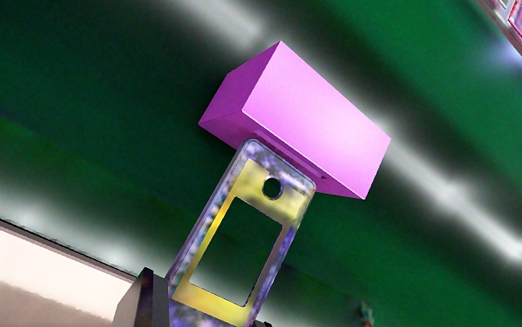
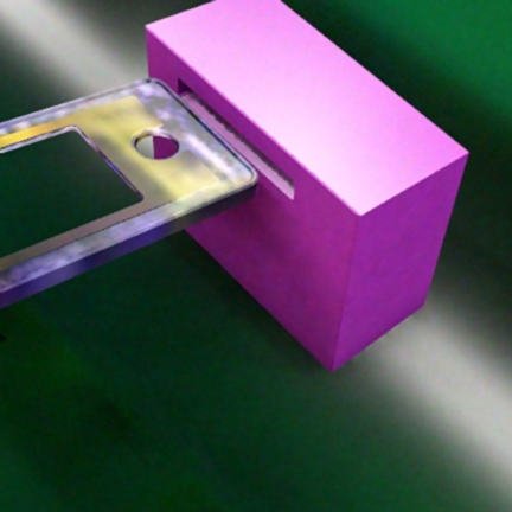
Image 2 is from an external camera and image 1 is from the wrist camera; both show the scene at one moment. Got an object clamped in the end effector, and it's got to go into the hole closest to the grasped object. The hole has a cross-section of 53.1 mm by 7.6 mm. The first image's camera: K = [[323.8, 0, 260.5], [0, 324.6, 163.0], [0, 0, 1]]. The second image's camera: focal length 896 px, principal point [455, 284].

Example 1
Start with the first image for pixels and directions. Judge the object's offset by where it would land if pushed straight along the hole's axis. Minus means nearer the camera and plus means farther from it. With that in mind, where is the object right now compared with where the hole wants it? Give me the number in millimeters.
-3.4 mm
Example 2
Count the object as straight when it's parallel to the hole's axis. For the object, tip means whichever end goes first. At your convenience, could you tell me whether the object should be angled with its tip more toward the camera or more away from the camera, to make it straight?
Toward
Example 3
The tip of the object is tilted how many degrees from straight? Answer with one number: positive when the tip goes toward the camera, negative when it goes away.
-3.7°
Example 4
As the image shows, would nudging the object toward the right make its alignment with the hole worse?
No
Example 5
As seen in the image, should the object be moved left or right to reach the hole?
Right
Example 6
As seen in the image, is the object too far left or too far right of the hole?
Too far left
